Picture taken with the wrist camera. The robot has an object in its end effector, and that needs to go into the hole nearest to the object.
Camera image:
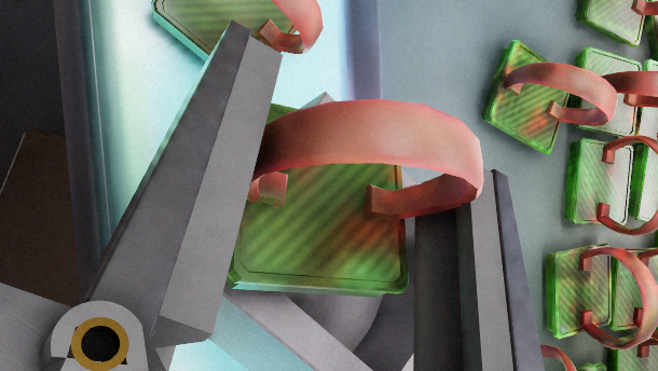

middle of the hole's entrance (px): (369, 263)
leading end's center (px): (306, 207)
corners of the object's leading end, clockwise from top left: (219, 111), (380, 143), (389, 298), (211, 288)
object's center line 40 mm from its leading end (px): (402, 151)
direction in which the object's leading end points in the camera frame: [-0.50, 0.30, 0.81]
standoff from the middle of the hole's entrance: 6 mm
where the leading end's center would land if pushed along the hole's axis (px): (294, 211)
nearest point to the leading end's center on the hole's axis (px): (382, 261)
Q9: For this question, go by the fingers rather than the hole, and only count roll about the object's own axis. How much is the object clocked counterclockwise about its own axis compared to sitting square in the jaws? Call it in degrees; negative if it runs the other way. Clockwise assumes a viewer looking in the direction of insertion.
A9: 17
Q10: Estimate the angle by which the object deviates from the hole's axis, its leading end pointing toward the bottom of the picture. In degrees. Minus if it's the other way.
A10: 5
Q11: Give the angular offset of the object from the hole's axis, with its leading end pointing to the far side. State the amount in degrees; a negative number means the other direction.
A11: 2
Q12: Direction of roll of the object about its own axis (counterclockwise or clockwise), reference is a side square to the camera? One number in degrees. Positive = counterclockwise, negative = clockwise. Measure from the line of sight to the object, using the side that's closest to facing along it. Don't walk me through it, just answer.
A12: -34
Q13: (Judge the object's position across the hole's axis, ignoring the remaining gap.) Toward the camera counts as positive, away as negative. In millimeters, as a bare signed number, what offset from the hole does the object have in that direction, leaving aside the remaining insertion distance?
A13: 18
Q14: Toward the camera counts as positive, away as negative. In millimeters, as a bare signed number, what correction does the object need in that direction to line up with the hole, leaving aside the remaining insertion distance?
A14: -18
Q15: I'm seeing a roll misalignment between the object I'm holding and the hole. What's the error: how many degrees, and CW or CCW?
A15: 34° CCW
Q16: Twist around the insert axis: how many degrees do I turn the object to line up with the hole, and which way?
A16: 34°, clockwise
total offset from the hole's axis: 25 mm
